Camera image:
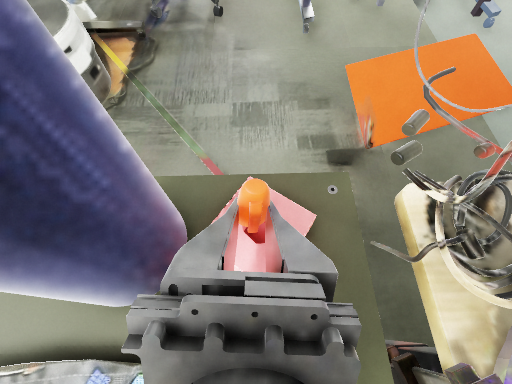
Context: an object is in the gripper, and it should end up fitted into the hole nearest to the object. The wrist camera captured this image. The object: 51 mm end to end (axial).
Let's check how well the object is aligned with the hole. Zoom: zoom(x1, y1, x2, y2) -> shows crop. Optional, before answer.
zoom(210, 140, 330, 260)
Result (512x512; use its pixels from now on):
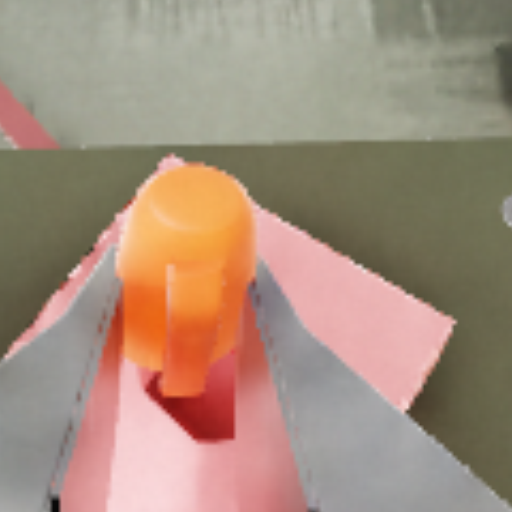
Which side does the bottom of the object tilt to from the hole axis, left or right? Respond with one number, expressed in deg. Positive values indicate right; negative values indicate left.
-5
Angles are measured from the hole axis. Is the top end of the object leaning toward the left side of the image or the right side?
Right side
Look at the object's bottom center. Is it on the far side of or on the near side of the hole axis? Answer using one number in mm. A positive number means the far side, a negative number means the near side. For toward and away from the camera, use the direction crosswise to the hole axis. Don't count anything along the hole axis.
+5.1
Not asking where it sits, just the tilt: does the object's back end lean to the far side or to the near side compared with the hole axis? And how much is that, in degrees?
Near side, 2°
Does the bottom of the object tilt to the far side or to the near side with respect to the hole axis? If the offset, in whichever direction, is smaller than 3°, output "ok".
ok
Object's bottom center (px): (177, 332)
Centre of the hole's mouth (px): (209, 372)
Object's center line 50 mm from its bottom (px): (196, 203)
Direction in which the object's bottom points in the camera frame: [-0.07, 0.43, 0.90]
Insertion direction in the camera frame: [0.02, 0.46, 0.89]
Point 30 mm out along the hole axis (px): (208, 304)
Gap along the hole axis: 6.8 mm
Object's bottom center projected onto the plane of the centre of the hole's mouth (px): (178, 347)
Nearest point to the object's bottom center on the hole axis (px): (209, 358)
